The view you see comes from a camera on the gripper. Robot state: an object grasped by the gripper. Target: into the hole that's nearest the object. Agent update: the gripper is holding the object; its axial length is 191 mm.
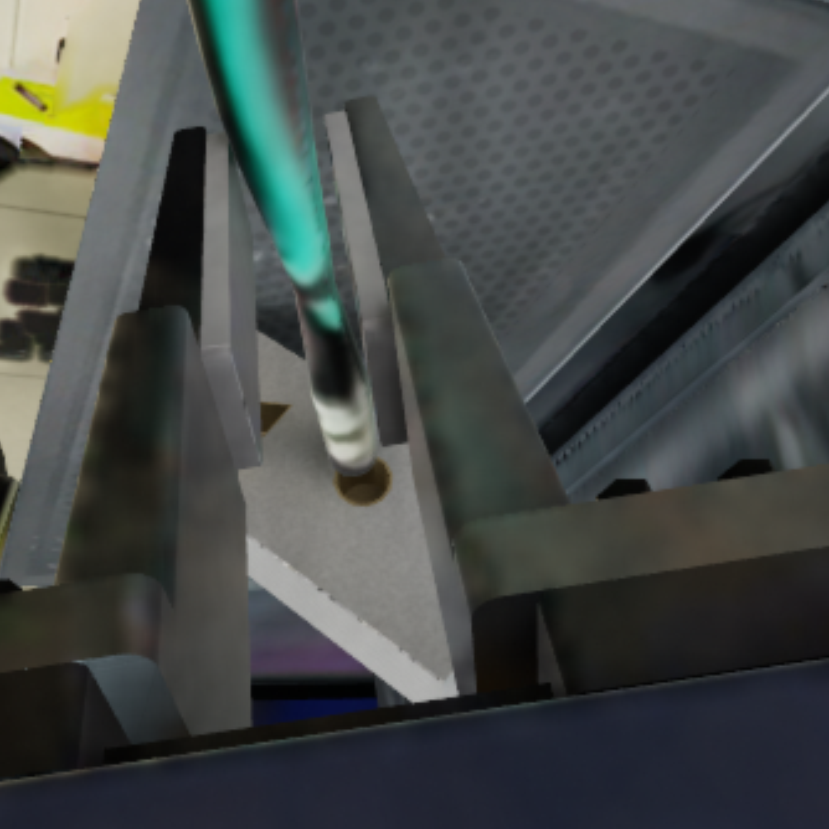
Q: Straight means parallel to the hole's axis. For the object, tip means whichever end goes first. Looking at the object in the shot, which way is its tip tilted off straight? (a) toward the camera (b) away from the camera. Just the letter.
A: b
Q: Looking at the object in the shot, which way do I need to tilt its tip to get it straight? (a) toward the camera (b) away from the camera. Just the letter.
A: a
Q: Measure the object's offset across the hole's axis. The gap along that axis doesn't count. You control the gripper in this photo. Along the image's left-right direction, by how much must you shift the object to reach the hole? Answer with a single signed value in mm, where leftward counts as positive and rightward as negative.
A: -1.7 mm
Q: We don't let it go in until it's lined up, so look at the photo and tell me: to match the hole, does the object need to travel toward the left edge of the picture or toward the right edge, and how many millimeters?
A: Toward the right edge, 1.7 mm
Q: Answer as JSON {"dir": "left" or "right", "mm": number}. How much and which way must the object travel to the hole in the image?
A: {"dir": "right", "mm": 1.7}
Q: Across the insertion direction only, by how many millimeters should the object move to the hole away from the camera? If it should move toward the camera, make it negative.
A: -3.4 mm
